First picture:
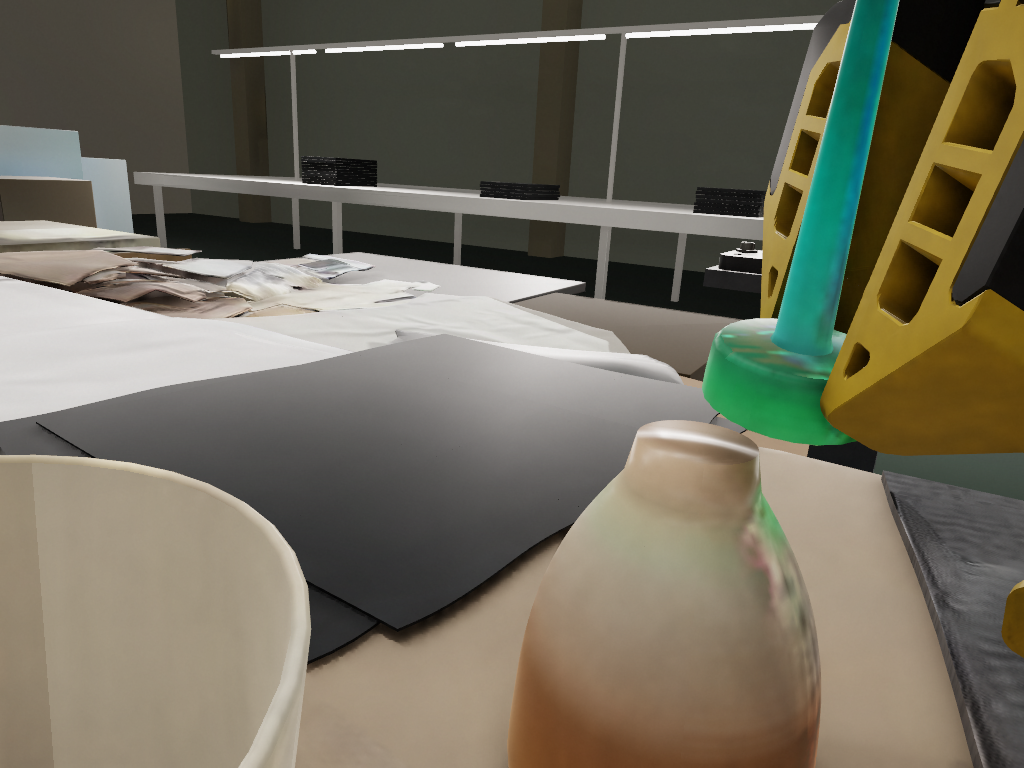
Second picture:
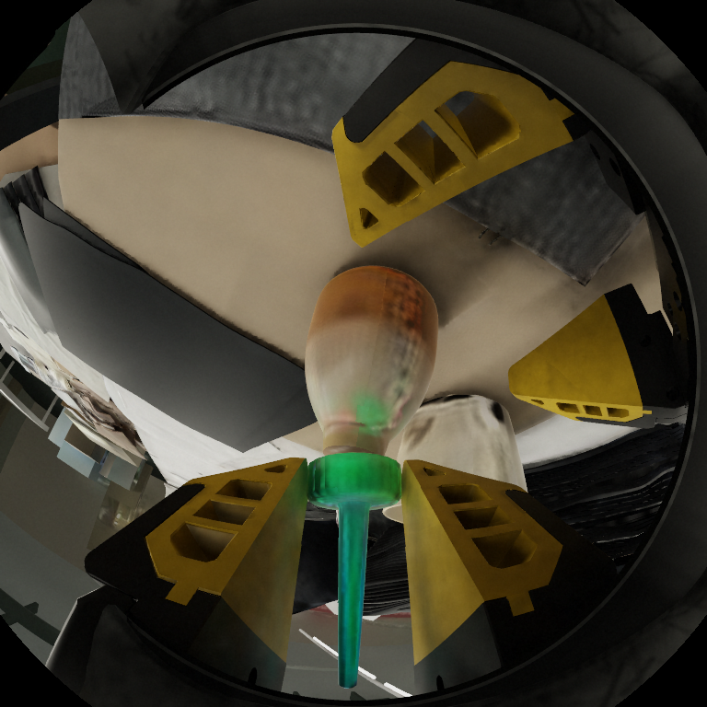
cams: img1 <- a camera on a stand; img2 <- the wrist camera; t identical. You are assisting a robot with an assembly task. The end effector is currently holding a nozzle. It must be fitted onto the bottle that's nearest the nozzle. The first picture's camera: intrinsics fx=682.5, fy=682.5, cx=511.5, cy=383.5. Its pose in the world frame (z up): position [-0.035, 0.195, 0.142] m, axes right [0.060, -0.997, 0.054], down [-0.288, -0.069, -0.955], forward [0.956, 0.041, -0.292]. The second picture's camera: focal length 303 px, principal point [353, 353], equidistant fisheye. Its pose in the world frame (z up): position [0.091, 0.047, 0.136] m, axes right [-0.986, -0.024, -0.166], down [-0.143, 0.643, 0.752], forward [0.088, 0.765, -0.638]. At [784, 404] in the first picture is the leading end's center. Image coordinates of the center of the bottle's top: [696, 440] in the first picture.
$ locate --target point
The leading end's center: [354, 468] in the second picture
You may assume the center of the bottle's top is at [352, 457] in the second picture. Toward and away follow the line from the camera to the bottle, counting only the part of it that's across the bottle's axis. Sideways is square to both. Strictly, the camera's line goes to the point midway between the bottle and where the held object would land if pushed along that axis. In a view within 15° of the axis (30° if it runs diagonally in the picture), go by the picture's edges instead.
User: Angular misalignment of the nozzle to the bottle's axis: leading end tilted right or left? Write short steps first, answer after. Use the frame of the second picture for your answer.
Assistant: Leading end at [354, 468]
50 mm back along its center line: [354, 615]
If it were straight, that would be at [326, 612]
The difference has a component of 28.1 px right
At about 3.38 px/mm, that's 28.1 / 3.38 = 8.3 mm
Its rear end leans asin(8.3 / 50) = 10° that way, so its leading end points left
So: left
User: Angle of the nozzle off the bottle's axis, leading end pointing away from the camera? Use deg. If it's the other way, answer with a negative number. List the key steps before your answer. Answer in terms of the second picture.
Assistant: If it were straight, the nozzle would be seen about 72° from end-on
It's seen about 71° from end-on
Its rear end leans 72 - 71 = 1° toward the camera, so its leading end points away from the camera
So: 1
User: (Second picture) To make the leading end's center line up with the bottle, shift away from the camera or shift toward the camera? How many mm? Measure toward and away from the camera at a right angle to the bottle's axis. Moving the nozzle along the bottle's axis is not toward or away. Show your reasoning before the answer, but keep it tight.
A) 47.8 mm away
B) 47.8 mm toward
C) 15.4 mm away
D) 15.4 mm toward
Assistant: The second picture: leading end at [354, 468], bottle at [352, 457]
The first picture: leading end at [784, 404], bottle at [696, 440]
Let g be the gap along the axis, d the offset away from the second picture's camera, and s the offset to the right in the second picture
s ≈ 1.4 mm
In the second picture it looks 3.5 mm out along the axis: 0.94 g + 0.35 d = 3.5
In the first picture it looks 15.4 mm across the axis (right is positive): -0.98 d + 0.21 s = 15.4
Solving: g = 9.5 mm, d = -15.4 mm
So: C
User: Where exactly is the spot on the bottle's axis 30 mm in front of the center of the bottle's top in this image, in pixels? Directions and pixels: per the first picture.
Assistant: [717, 293]
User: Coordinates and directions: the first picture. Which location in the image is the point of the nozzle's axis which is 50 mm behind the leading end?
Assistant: [857, 133]
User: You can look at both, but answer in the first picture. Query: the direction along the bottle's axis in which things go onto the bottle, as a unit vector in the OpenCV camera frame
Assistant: [-0.05, 0.96, 0.29]
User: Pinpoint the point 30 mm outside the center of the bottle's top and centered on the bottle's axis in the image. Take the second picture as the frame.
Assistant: [338, 530]
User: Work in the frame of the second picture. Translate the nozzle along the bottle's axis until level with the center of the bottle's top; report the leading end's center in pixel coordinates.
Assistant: [358, 443]
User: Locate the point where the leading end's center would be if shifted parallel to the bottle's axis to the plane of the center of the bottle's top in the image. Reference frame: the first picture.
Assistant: [776, 449]
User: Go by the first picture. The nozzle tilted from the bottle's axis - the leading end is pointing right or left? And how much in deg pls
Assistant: left, 3°
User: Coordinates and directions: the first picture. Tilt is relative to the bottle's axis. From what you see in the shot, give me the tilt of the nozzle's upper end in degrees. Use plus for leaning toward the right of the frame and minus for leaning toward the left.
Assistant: 3°
